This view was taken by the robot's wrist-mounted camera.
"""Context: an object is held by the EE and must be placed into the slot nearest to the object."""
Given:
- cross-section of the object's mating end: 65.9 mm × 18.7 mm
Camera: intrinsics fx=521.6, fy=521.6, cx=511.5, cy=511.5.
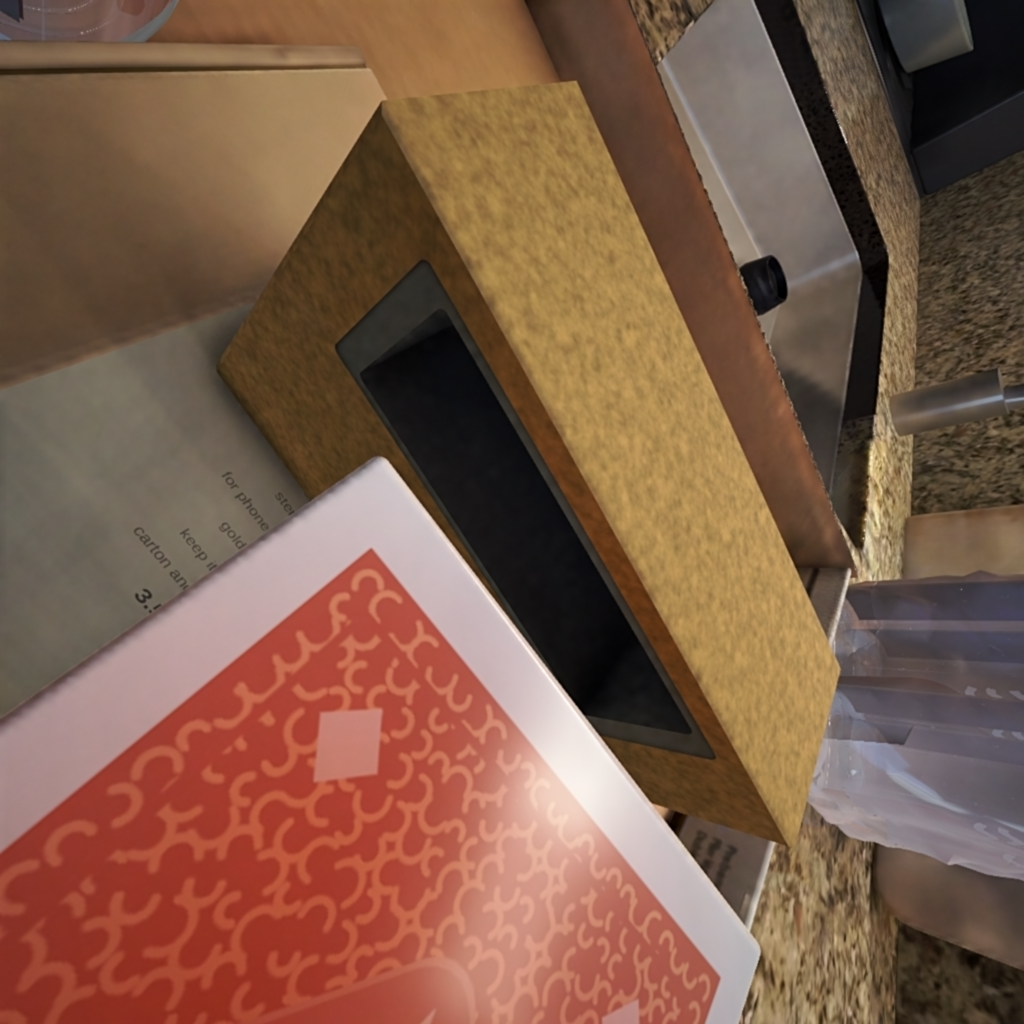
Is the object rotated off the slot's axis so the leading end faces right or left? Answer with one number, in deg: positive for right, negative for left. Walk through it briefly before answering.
Leading end at [543, 721]
20 mm back along its center line: [413, 906]
If it were straight, that would be at [417, 909]
The difference has a component of 2.8 px left
At about 12.21 px/mm, that's 2.8 / 12.21 = 0.2 mm
Its rear end leans asin(0.2 / 20) = 1° that way, so its leading end points right
Answer: +1
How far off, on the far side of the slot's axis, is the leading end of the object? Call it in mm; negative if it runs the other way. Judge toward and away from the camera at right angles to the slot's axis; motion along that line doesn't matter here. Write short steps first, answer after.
Leading end at [543, 721], slot at [528, 557]
Gap along the axis ≈ 21.4 mm
Pushed straight in, it lands at [629, 593]
Its miss has a component of 34.7 px to the near side
Scale that way ≈ 4.27 px/mm
Offset = 34.7 / 4.27 = 8.1 mm
Answer: -8.1
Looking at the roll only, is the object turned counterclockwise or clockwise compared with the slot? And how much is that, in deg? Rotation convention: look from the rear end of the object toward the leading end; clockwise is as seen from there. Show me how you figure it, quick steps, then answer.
Across its leading end, its midline runs from [349, 475] to [693, 910]
Matched to the slot, that would run from [359, 469] to [674, 900]
So it's rolled about 5° counterclockwise
Answer: Counterclockwise, 5°
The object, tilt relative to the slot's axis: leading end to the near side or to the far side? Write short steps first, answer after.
If it were straight, the object would be seen about 67° from end-on
It's seen about 71° from end-on
Its rear end leans 71 - 67 = 4° to the far side, so its leading end points to the near side
Answer: Near side
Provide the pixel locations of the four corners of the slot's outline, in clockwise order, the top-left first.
[357, 374], [444, 303], [694, 735], [580, 714]
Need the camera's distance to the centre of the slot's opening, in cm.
7.8 cm
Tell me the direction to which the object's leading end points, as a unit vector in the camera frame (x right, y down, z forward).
[0.60, -0.58, 0.55]
